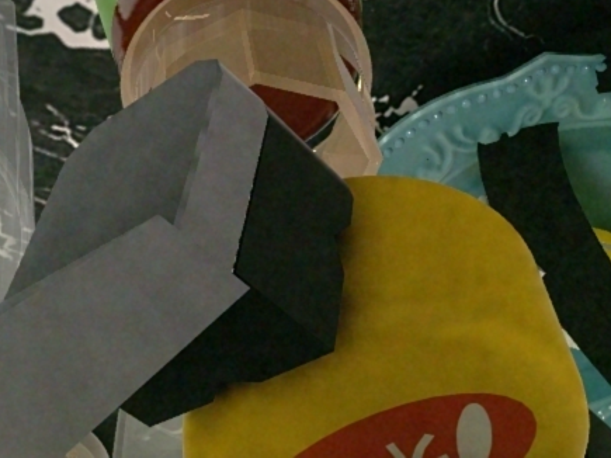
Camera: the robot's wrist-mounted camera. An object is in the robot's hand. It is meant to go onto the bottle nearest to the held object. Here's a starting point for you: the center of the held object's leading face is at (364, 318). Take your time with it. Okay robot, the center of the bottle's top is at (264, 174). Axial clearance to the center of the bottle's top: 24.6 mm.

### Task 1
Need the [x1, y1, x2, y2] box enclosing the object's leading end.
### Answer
[187, 172, 540, 440]
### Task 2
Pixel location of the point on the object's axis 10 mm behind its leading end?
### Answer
(379, 404)
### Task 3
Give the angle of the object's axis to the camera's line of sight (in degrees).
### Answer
43
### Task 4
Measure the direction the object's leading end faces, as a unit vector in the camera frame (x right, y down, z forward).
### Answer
[-0.06, -0.53, 0.85]
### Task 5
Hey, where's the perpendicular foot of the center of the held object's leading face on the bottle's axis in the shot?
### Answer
(295, 337)
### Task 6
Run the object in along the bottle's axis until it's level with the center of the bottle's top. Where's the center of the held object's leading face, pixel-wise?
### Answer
(321, 158)
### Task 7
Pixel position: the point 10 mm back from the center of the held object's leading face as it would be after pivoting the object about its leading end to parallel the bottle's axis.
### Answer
(388, 405)
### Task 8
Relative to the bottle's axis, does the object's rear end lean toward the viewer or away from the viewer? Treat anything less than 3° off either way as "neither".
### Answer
neither
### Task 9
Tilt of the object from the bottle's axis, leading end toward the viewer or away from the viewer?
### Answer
away
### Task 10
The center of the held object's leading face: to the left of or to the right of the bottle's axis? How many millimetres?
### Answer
6.3 mm right
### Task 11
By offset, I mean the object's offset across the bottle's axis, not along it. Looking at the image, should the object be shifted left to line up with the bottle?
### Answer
Yes
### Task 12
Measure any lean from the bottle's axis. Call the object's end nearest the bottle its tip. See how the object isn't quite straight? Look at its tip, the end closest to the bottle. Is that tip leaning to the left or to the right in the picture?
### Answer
Right
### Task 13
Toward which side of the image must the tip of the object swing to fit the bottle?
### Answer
Left
